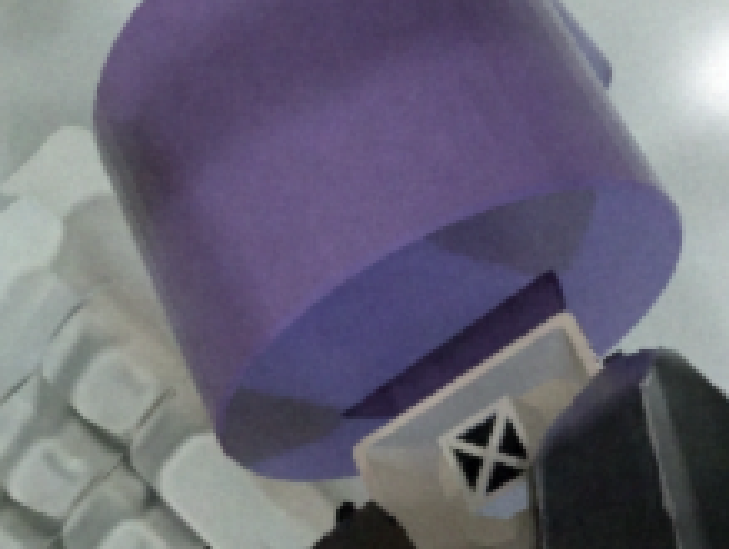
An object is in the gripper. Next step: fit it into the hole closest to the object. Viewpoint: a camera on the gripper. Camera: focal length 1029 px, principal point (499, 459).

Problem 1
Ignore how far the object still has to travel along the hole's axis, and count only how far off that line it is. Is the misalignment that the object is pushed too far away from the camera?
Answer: No

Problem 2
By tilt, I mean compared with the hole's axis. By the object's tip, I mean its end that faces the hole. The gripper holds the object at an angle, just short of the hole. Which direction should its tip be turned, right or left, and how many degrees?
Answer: Left, 2 degrees

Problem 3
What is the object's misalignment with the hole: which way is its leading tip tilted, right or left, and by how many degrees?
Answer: Right, 2 degrees

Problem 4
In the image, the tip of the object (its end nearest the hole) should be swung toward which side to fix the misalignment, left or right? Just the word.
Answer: left

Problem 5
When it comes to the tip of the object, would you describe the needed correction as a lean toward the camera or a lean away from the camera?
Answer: Toward
